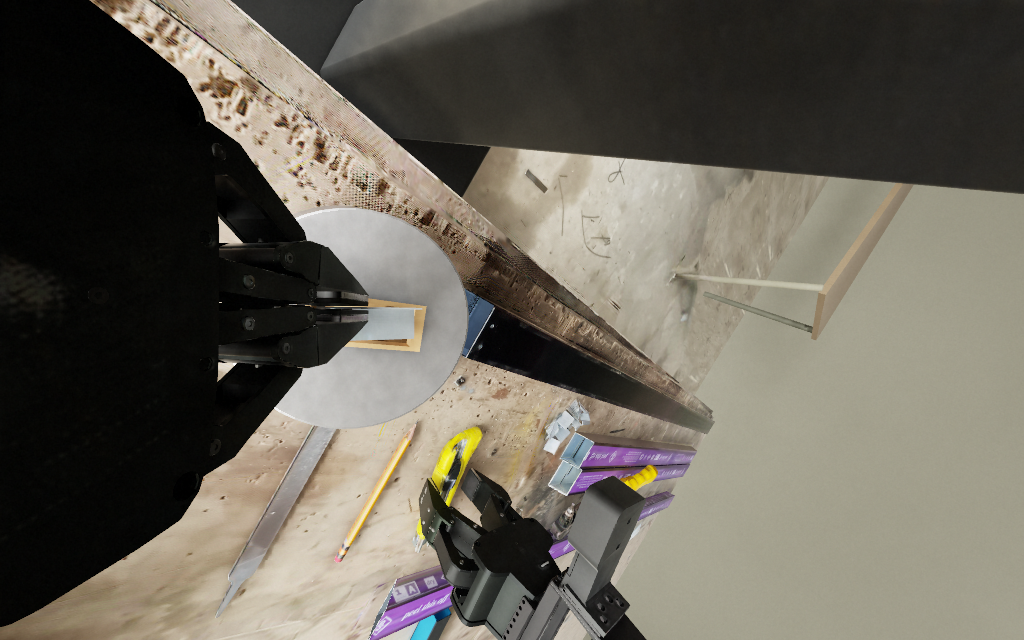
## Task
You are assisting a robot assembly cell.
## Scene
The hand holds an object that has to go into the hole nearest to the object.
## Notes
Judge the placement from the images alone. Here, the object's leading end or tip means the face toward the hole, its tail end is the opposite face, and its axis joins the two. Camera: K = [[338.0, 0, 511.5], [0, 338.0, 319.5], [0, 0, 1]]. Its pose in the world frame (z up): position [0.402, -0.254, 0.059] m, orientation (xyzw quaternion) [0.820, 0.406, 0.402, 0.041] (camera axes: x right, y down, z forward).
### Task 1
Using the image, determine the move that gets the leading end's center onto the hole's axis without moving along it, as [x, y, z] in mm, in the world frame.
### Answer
[0.2, -1.7, 0.1]
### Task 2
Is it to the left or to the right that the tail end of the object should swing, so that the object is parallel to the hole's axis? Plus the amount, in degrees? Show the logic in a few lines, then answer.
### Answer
Leading end at [368, 323]
10 mm back along its center line: [371, 324]
If it were straight, that would be at [370, 326]
The difference has a component of 1.1 px to the right
At about 2.16 px/mm, that's 1.1 / 2.16 = 0.5 mm
Its tail end leans asin(0.5 / 10) = 3° that way, so its leading end points to the left
Answer: 3 deg left
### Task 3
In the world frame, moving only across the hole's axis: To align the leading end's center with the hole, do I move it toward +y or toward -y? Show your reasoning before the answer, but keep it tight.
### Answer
Move to the right ≈ -1.2 mm, along [0.58, 0.79, 0.22]
Move toward the bottom of the picture ≈ 1.2 mm, along [0.74, -0.62, 0.28]
y: -1.2 × 0.79 + 1.2 × -0.62 = -1.7 mm
Answer: -y
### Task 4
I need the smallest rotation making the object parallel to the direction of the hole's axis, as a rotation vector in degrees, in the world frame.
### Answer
[6, 3, 2]
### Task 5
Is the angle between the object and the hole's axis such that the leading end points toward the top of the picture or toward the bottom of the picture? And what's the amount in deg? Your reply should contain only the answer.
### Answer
7 deg down
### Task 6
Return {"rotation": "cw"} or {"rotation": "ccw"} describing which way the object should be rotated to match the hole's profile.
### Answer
{"rotation": "cw"}
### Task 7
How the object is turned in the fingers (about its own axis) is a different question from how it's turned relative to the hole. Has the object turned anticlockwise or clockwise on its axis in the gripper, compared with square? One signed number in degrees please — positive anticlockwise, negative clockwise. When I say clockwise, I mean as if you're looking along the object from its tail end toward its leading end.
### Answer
+1
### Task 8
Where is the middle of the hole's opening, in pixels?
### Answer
[364, 323]
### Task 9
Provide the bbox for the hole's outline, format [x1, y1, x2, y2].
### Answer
[306, 295, 415, 346]
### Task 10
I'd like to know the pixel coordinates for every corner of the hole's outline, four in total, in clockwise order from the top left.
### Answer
[312, 295], [415, 309], [409, 346], [306, 338]
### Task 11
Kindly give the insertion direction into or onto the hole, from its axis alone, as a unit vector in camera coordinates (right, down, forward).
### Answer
[-0.46, -0.14, 0.88]
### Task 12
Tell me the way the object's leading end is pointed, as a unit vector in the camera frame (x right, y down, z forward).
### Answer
[-0.50, -0.03, 0.86]
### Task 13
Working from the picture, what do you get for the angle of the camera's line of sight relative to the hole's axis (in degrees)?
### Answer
10
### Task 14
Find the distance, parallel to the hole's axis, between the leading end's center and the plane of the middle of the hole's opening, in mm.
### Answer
Hard to tell from nearly end-on: probably 0 to 16 mm. A side view would help.
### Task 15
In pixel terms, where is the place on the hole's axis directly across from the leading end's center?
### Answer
[366, 326]
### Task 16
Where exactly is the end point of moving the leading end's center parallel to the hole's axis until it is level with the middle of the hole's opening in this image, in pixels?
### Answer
[366, 320]
